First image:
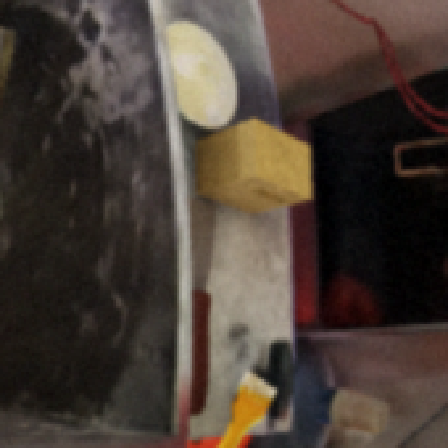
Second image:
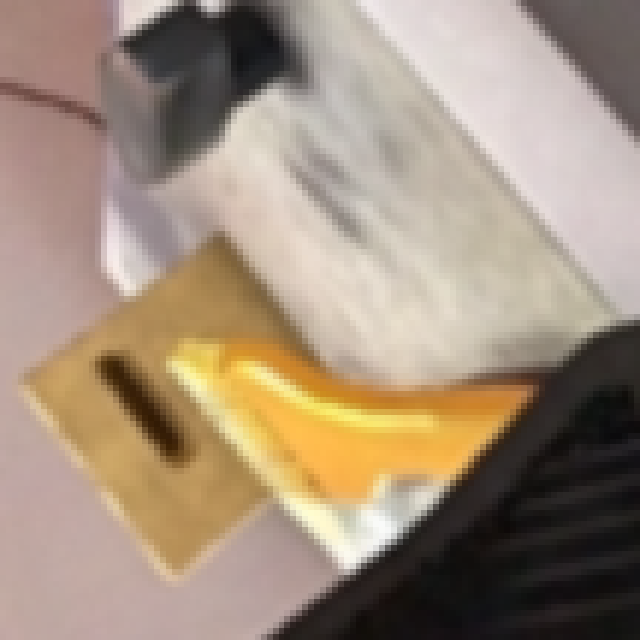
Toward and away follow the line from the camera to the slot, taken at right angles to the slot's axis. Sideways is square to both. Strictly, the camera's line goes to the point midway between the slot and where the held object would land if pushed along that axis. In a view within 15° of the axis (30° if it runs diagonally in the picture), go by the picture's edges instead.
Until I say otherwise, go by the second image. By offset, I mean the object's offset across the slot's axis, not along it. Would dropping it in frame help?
No
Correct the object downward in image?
No
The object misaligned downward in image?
Yes
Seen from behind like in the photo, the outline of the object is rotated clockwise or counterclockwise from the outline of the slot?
counterclockwise
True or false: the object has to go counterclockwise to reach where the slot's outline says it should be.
False.
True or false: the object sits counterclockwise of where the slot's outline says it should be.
True.
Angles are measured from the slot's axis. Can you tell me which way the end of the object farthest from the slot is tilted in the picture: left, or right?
Right
